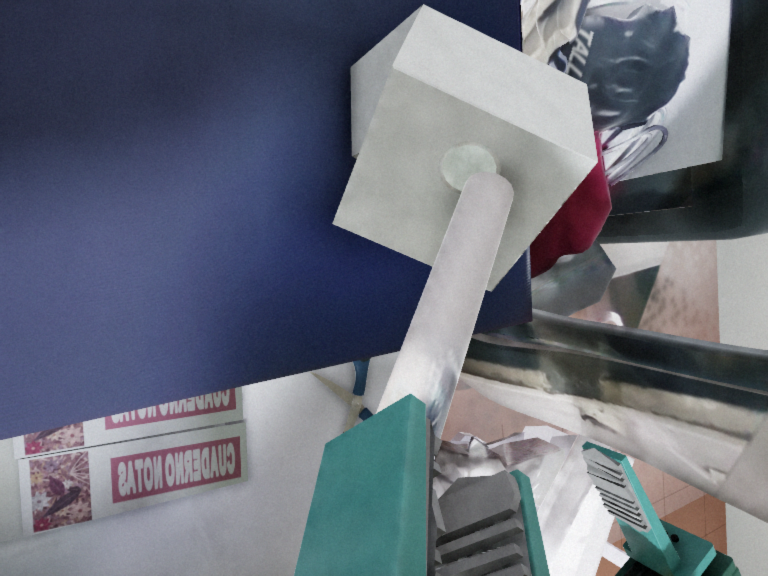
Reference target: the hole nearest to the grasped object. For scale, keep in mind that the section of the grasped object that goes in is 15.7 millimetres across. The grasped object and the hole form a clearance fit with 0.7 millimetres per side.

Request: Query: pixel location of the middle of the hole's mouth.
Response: (469, 169)
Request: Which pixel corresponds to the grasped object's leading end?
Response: (488, 191)
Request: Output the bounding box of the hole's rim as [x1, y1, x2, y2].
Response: [442, 145, 496, 191]
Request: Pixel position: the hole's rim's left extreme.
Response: (442, 166)
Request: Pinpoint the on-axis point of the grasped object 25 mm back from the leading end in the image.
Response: (469, 248)
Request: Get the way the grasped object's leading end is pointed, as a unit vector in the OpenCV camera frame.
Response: [0.34, -0.77, 0.54]
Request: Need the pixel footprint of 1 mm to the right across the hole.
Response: 3.1
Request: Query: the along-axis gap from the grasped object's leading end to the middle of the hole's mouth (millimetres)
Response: 4.4 mm
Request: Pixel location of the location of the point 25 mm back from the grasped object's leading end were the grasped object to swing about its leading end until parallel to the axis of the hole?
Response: (482, 241)
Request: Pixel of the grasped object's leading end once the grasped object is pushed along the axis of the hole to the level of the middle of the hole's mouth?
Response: (489, 183)
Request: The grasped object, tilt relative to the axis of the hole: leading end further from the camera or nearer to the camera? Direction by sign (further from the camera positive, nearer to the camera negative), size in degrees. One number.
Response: -9
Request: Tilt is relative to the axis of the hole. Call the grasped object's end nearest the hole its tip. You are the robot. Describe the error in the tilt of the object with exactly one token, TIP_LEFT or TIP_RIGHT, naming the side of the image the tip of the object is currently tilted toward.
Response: TIP_RIGHT
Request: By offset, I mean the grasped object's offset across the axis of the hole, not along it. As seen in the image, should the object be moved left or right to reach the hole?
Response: Left
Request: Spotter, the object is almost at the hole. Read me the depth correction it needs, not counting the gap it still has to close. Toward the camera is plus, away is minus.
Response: +4.4 mm
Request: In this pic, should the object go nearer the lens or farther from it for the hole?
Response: Nearer
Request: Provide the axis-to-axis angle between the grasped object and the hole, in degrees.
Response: 12 degrees
